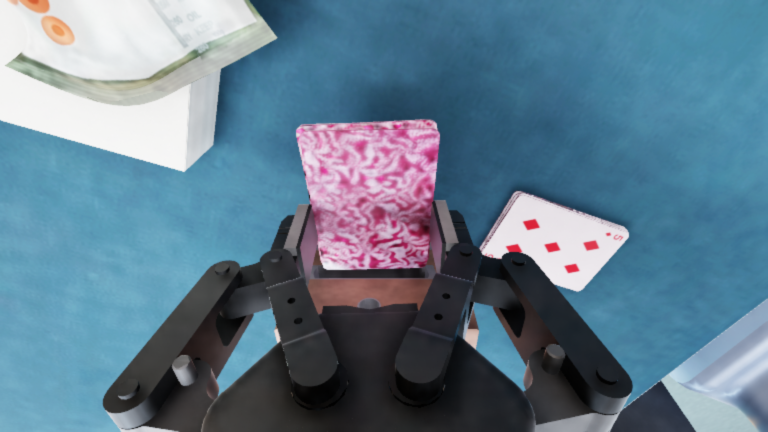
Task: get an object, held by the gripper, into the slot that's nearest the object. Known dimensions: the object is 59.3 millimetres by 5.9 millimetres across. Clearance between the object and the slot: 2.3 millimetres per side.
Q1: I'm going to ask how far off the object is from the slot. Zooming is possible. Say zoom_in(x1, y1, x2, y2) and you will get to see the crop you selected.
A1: zoom_in(250, 40, 570, 360)
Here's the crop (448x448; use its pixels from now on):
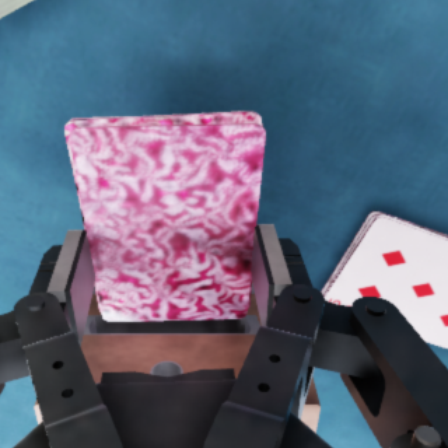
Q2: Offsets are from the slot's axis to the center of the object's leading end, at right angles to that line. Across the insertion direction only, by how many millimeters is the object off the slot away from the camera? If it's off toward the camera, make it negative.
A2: +4 mm
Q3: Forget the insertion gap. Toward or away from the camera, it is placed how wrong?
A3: Too far away from the camera
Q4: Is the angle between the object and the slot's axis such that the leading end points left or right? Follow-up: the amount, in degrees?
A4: Right, 1.2°
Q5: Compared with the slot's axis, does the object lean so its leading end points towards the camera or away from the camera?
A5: Away
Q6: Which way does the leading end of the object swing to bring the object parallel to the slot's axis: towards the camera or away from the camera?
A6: Towards
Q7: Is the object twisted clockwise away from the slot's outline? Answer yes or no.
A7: No
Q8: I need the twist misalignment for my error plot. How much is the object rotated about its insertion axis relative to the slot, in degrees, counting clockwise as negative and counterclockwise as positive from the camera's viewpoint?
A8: 1.6°
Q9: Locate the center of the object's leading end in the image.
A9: (175, 315)
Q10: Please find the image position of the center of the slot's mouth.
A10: (169, 324)
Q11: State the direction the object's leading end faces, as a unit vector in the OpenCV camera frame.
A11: [0.02, 0.73, 0.68]
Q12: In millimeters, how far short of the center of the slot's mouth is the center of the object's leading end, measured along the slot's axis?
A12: 2 mm
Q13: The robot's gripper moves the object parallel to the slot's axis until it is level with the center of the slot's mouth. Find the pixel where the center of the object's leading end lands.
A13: (175, 318)
